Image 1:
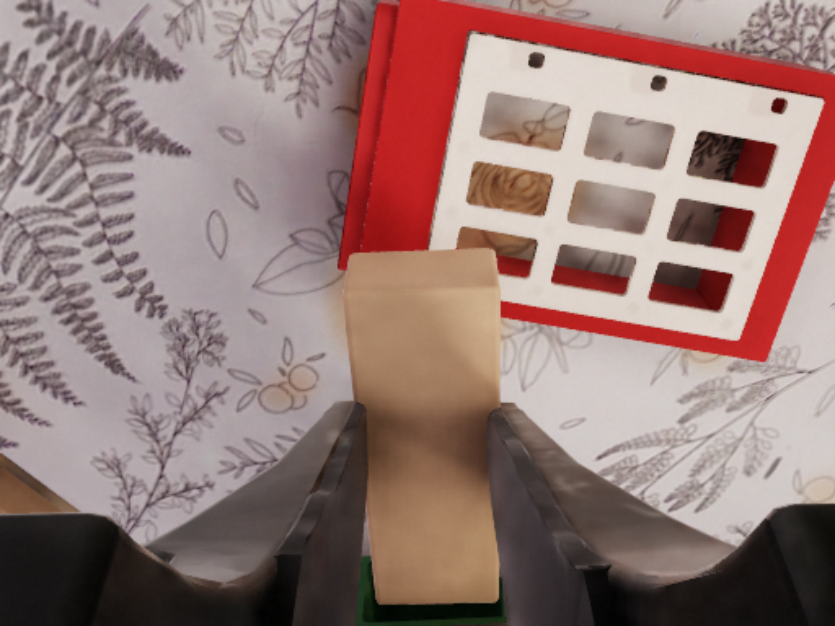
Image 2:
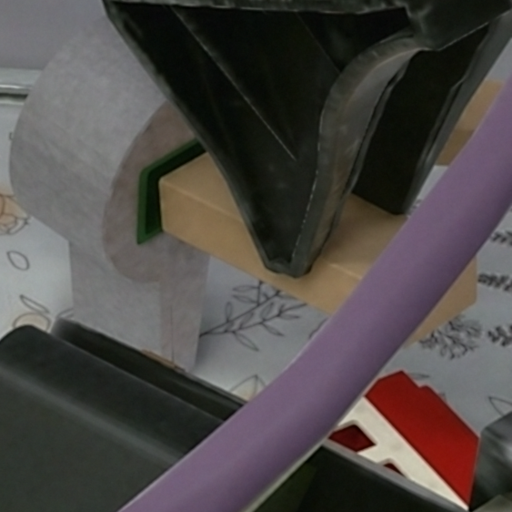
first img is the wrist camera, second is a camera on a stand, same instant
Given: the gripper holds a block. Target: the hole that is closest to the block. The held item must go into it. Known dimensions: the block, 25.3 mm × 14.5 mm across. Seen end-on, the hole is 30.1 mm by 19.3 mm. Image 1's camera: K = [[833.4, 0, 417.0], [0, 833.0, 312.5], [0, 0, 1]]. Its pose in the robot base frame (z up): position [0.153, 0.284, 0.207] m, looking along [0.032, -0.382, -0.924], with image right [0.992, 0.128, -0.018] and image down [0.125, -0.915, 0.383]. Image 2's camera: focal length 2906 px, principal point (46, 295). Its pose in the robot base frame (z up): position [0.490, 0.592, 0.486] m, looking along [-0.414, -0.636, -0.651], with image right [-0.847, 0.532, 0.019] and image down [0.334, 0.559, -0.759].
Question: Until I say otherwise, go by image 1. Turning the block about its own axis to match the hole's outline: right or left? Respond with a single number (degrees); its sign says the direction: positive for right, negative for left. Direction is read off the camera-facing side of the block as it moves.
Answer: 1
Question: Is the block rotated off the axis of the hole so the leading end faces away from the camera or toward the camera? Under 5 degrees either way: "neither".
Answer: Away
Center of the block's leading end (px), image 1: (437, 577)
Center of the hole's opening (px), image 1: (434, 587)
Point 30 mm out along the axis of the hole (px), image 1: (426, 468)
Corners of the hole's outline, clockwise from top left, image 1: (367, 561), (501, 554), (509, 616), (361, 623)
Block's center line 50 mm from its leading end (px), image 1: (427, 389)
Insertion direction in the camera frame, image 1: [0.07, 0.92, 0.38]
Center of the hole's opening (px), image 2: (191, 177)
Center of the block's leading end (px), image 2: (198, 183)
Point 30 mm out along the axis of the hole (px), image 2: (284, 238)
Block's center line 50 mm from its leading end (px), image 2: (355, 259)
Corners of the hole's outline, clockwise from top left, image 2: (147, 172), (238, 118), (233, 182), (144, 236)
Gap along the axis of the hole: 2.8 mm
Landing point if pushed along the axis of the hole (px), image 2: (189, 177)
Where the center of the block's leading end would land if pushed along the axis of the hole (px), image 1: (438, 588)
